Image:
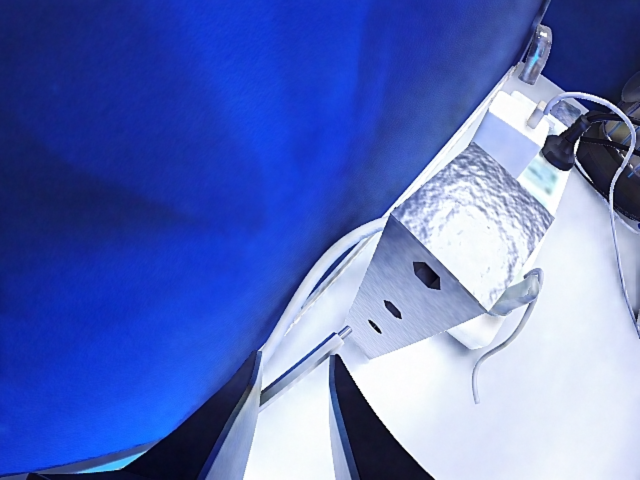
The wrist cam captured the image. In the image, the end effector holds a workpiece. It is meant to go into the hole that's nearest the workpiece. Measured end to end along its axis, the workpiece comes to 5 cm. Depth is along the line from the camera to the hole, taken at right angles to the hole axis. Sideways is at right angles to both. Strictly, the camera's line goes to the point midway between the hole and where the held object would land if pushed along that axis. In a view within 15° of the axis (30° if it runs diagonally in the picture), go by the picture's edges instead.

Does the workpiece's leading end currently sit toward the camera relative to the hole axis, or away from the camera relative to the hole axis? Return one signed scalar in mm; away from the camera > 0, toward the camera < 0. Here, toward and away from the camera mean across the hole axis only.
+4.0
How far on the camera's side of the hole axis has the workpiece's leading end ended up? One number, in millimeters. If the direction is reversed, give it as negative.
-4.0
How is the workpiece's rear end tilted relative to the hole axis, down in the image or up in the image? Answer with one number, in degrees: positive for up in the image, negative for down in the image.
0
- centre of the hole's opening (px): (392, 309)
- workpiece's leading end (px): (350, 328)
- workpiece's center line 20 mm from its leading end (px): (305, 365)
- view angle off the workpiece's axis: 79°
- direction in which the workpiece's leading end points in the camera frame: [0.76, -0.59, 0.29]
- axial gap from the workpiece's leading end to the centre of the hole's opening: 14.6 mm
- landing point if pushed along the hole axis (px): (380, 301)
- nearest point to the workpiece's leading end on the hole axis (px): (361, 338)
